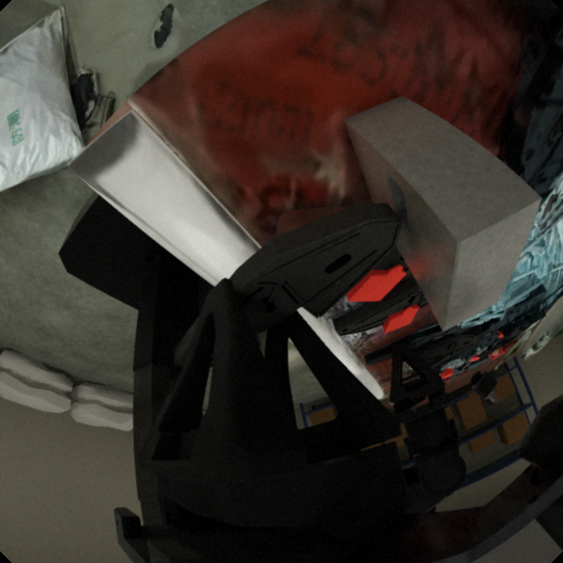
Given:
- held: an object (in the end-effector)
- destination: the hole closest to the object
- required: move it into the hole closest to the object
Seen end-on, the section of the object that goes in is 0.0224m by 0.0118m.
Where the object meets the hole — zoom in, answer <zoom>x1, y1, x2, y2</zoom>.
<zoom>140, 90, 460, 410</zoom>
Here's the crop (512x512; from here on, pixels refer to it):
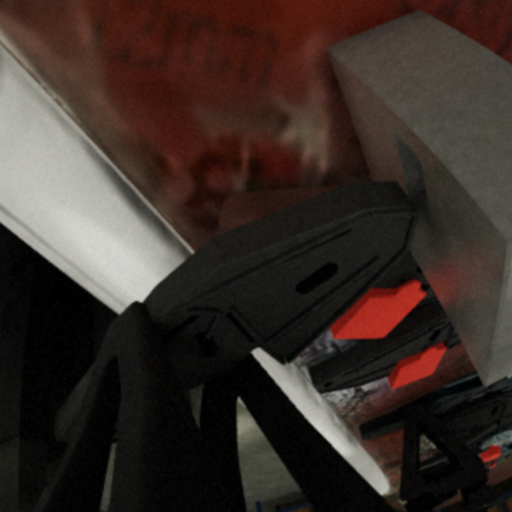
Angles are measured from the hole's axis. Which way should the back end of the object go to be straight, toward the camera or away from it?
Toward the camera, by 10.5°.
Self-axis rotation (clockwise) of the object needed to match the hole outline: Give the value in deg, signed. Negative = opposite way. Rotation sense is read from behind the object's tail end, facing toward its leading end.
2.2
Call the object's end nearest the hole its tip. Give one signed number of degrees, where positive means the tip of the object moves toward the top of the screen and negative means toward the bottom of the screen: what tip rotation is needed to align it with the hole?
-10.7
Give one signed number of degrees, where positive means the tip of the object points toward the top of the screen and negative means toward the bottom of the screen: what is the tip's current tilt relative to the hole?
10.7
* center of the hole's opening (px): [414, 180]
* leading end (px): [408, 196]
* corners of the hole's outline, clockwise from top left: [392, 129], [420, 160], [431, 229], [408, 197]
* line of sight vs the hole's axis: 75.4°
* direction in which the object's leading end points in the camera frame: [0.72, -0.54, -0.44]
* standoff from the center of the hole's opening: 2.9 mm
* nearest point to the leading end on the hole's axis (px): [403, 185]
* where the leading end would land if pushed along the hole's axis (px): [419, 191]
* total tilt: 14.9°
